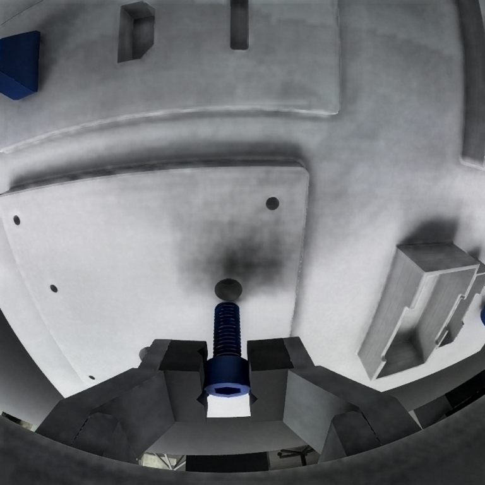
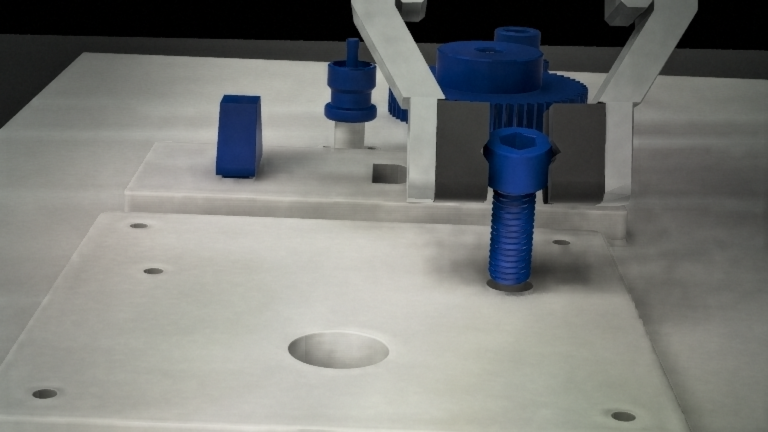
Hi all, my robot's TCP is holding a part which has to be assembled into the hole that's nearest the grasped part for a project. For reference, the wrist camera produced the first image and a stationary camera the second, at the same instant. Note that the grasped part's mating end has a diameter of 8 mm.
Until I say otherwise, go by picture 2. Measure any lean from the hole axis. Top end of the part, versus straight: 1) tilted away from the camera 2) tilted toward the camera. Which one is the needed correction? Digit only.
1

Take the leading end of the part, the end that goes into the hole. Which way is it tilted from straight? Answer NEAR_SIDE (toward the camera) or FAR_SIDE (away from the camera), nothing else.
FAR_SIDE

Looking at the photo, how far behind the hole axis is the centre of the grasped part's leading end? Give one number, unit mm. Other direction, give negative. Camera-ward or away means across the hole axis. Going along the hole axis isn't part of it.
-4.8

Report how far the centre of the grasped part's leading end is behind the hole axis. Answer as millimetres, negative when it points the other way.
-4.8
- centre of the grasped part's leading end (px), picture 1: (227, 308)
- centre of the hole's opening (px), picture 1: (228, 290)
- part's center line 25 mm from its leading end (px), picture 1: (227, 380)
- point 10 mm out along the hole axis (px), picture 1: (229, 310)
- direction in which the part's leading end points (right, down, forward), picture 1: [-0.04, -0.61, 0.79]
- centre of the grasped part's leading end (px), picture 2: (509, 274)
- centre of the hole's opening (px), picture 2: (509, 284)
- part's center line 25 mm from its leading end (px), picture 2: (517, 156)
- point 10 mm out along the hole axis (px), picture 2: (513, 235)
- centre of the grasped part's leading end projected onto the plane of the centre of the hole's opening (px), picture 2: (508, 291)
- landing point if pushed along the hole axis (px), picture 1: (226, 301)
